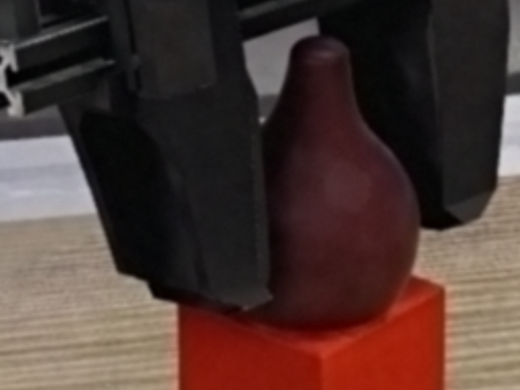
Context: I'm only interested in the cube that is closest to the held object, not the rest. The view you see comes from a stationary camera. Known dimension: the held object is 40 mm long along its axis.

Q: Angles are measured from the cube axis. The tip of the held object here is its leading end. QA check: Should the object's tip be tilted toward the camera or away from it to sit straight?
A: The tip should be tilted 4° toward the camera.
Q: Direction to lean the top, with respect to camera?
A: Away from the camera.
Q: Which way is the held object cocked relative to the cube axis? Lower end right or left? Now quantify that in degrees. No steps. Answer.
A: Left, 3°
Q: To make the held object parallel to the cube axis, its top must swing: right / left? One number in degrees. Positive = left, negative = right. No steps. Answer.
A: 3
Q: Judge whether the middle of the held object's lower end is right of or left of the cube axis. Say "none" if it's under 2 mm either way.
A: none
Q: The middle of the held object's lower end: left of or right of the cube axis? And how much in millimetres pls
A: Left, 1 mm
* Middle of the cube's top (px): (309, 292)
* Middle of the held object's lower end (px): (305, 283)
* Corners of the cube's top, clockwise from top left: (170, 300), (296, 232), (448, 284), (323, 355)
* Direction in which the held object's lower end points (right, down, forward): [-0.04, 0.86, 0.50]
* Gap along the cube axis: 2 mm
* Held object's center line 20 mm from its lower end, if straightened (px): (304, 159)
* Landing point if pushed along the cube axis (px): (305, 293)
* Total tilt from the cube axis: 5°
